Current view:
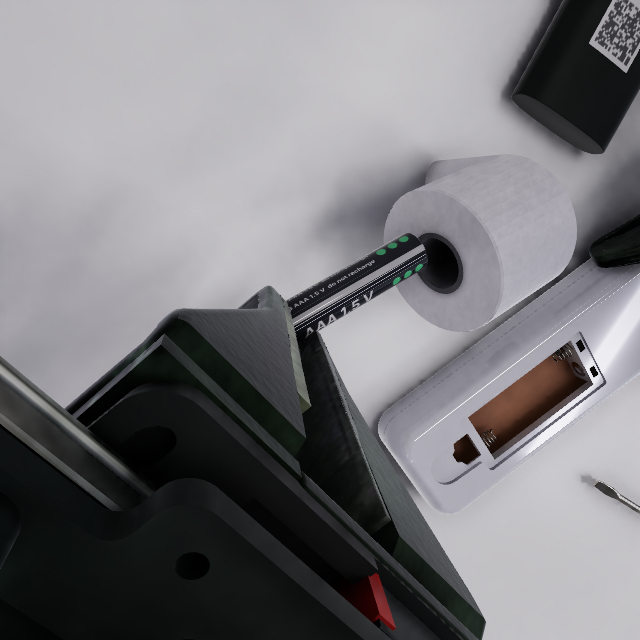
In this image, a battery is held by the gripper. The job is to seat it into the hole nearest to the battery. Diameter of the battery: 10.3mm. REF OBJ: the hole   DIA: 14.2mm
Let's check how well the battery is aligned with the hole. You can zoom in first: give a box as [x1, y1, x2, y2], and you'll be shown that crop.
[300, 200, 500, 400]
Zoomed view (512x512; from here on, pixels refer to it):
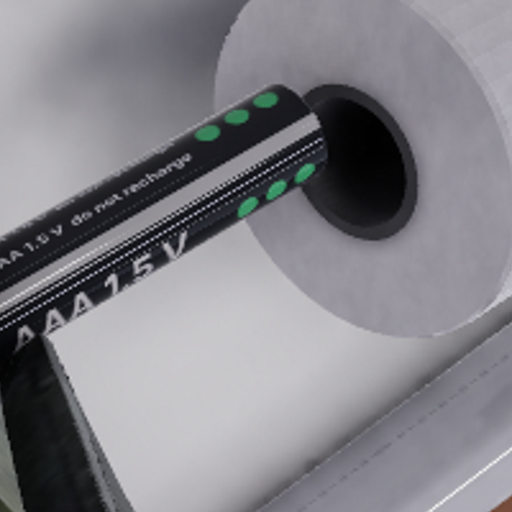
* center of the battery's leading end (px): [298, 126]
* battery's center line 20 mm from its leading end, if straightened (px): [151, 201]
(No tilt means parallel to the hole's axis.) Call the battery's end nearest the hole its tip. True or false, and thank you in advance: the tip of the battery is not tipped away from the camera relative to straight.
True
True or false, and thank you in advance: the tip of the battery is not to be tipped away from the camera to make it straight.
False
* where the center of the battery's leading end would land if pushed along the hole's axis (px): [337, 107]
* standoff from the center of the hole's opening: 5.8 mm
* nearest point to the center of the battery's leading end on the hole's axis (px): [312, 184]
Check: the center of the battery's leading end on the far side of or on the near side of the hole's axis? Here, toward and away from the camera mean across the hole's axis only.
near side
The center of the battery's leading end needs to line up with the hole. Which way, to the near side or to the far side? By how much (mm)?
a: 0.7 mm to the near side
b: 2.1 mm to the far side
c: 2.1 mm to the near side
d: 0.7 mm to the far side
b
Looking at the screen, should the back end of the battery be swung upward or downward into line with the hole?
upward
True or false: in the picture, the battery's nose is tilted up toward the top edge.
True
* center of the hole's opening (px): [350, 163]
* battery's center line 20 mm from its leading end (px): [134, 221]
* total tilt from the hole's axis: 15°
